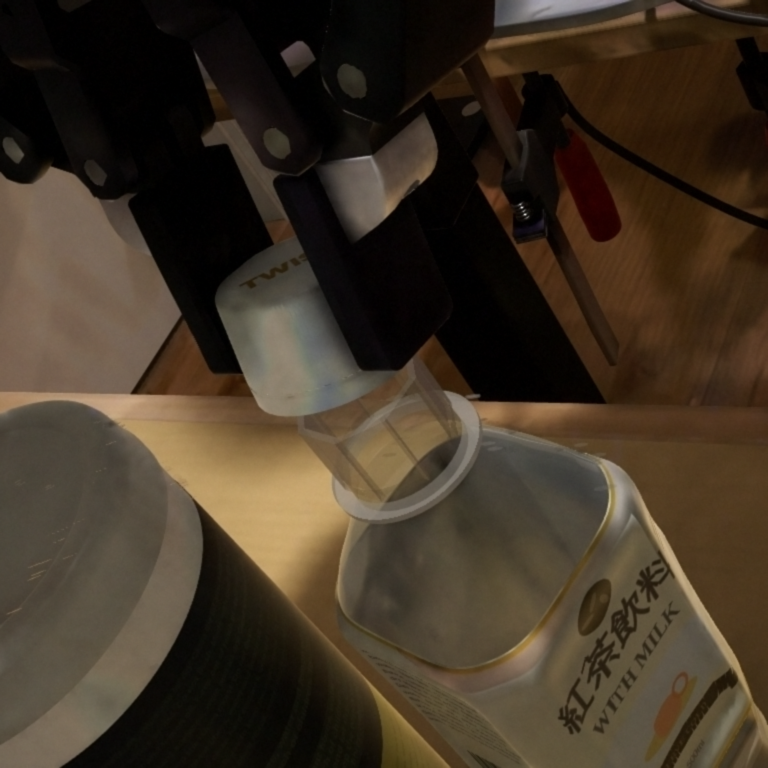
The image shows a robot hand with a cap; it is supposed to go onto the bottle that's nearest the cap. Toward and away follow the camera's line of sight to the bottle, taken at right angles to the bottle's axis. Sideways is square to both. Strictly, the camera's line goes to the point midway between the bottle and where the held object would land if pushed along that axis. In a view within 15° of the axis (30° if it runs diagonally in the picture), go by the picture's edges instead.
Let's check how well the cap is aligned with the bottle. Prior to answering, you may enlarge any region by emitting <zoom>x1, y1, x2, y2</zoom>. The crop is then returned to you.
<zoom>180, 220, 480, 520</zoom>
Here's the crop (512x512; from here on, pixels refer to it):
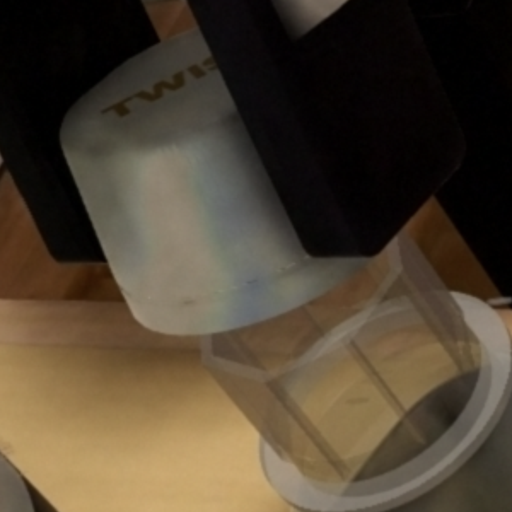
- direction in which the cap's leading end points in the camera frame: [0.36, 0.82, 0.44]

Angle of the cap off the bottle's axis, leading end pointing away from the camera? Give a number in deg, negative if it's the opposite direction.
-10

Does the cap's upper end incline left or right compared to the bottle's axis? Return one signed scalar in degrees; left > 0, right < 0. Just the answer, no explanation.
-12

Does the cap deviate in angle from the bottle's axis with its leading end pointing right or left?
left
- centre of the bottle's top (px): (297, 285)
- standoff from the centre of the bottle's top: 6.3 mm
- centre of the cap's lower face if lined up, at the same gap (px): (268, 248)
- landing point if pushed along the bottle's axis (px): (296, 287)
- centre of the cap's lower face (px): (268, 249)
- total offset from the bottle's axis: 0.2 mm
